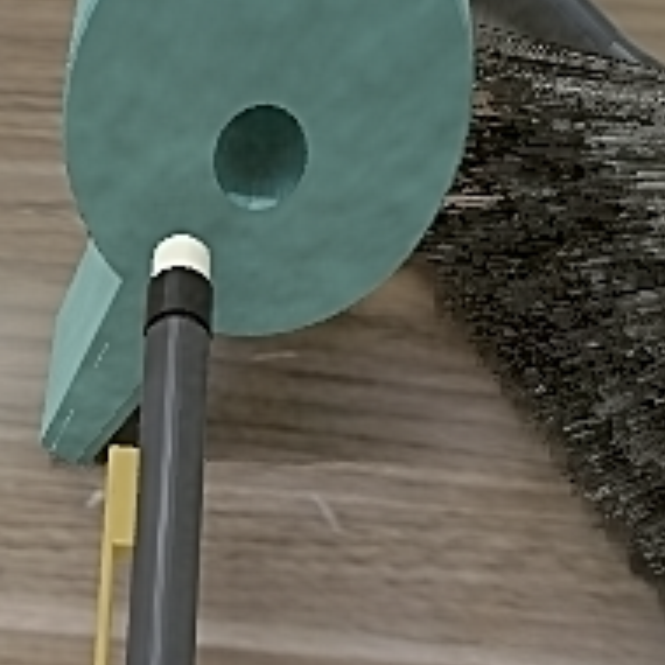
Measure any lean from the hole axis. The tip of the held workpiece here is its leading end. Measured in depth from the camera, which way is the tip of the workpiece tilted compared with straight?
Toward the camera
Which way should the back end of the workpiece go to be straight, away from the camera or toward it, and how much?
Toward the camera, 9 degrees.
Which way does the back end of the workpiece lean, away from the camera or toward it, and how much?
Away from the camera, 9 degrees.
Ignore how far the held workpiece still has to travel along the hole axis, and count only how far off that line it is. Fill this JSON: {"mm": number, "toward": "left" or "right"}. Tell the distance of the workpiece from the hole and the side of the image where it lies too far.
{"mm": 8.2, "toward": "left"}
